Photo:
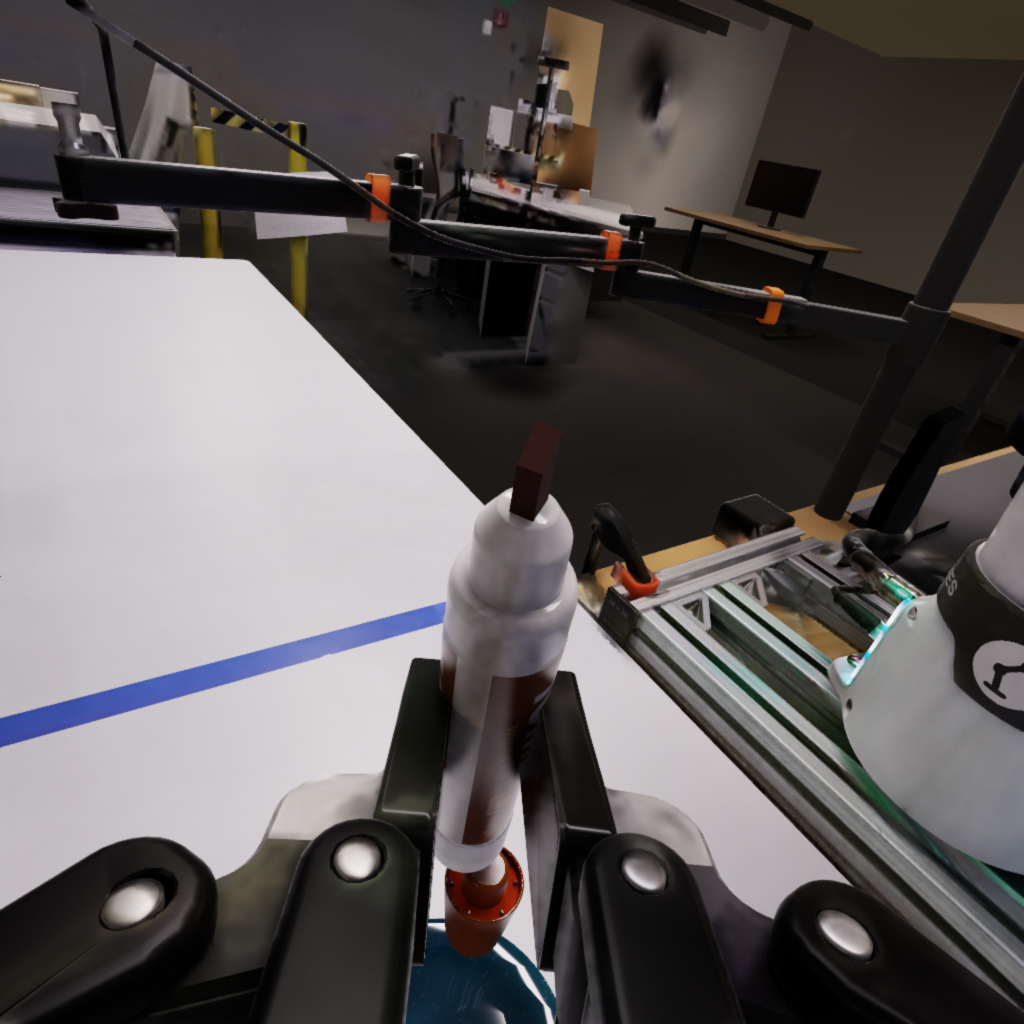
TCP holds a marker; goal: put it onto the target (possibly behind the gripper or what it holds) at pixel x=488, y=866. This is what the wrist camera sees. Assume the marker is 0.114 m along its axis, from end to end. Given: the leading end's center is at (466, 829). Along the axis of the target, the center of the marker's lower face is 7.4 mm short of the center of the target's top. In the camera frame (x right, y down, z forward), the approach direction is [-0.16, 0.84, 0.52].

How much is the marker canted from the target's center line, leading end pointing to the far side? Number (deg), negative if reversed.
12
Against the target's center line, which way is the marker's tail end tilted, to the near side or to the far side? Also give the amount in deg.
12° to the near side
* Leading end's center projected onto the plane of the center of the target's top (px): (462, 847)
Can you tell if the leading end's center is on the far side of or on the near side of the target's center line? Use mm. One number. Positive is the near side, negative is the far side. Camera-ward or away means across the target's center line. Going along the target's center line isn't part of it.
-3
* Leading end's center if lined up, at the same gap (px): (492, 849)
